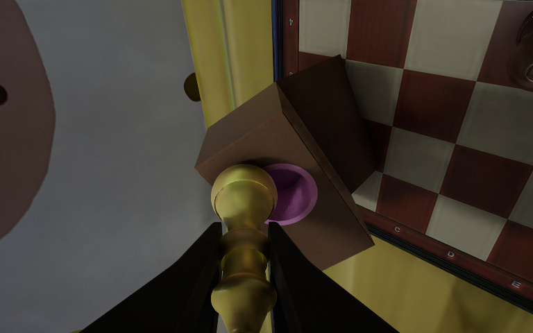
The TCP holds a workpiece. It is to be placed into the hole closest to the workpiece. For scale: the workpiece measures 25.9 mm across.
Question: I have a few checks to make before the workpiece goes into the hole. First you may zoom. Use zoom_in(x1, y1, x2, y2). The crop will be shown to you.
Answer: zoom_in(120, 73, 380, 333)
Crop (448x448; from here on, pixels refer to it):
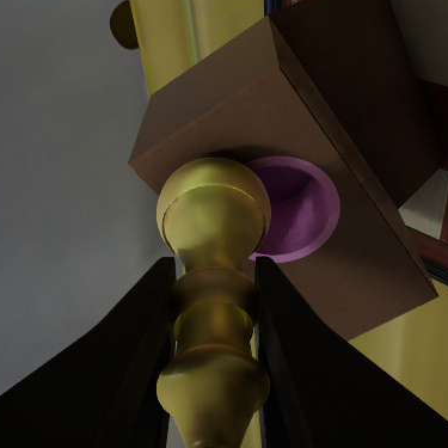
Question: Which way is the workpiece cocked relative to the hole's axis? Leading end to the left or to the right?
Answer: left
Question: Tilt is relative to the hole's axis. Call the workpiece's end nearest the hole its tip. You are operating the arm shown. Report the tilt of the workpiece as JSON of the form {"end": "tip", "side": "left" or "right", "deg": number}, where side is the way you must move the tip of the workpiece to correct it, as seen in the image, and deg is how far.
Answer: {"end": "tip", "side": "right", "deg": 2}
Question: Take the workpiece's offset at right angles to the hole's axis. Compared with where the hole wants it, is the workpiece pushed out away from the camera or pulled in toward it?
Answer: Pulled in
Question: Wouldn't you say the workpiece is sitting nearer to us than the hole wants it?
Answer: Yes
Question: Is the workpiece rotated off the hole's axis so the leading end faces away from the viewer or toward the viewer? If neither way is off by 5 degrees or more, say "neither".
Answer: neither
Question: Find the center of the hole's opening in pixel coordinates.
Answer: [276, 212]
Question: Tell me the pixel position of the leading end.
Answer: [214, 201]
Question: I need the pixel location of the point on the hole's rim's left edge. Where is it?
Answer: [222, 214]
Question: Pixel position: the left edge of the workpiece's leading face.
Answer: [160, 204]
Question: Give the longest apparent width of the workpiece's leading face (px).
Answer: 107
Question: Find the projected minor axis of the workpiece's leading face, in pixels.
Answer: 88
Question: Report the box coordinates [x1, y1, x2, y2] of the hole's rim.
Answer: [222, 165, 329, 255]
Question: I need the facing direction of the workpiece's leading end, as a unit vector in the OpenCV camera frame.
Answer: [-0.06, -0.50, 0.86]
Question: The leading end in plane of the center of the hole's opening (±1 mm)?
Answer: no
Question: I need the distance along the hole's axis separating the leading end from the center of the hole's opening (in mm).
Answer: 3
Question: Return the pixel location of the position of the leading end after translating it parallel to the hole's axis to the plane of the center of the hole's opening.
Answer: [214, 193]
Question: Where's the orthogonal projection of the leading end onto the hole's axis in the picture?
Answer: [277, 220]
